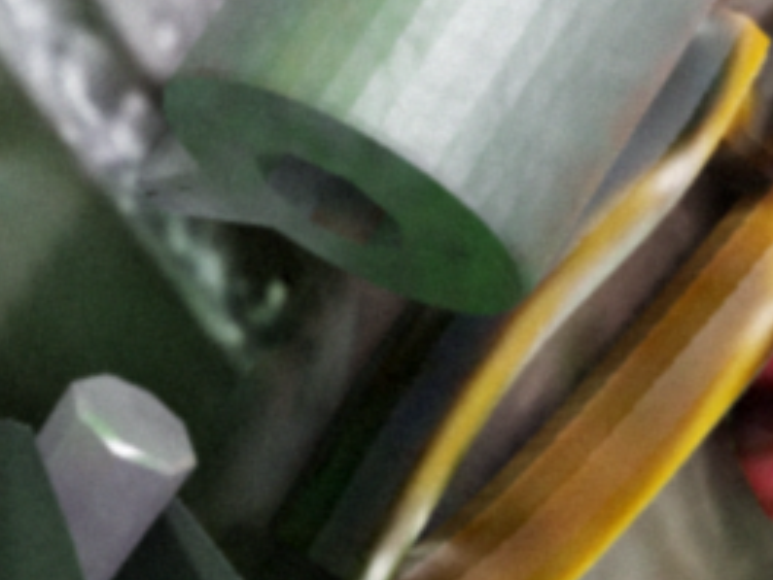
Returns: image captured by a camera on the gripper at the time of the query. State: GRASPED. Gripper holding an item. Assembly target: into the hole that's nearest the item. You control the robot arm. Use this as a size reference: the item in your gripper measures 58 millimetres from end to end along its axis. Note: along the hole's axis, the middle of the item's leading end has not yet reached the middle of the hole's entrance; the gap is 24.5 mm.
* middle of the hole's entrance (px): [327, 202]
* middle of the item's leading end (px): [138, 416]
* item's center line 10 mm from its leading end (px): [79, 501]
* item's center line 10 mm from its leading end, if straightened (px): [70, 517]
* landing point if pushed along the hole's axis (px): [296, 180]

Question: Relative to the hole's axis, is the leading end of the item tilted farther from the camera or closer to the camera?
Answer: closer
